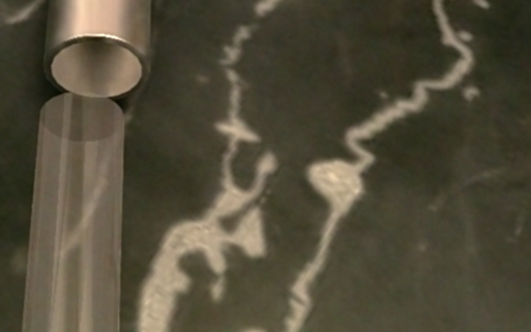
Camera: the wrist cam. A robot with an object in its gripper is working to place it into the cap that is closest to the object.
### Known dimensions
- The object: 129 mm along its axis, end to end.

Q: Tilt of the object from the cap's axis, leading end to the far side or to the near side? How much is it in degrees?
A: Far side, 1°
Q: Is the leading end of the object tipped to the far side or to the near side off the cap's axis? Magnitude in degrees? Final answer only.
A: Far side, 1°
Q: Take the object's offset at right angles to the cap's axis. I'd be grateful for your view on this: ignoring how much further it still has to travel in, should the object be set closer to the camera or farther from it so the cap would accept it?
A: farther
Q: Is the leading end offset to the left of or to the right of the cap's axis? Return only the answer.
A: Left
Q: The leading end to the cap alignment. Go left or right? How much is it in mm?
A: Right, 1.5 mm
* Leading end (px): (82, 117)
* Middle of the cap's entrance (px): (96, 70)
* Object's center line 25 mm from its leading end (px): (71, 301)
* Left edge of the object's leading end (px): (39, 115)
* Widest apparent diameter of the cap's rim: 90 px
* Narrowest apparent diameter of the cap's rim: 56 px
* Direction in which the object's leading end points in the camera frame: [0.04, -0.84, 0.54]
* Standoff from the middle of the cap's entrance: 9.0 mm
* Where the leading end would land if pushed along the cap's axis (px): (85, 60)
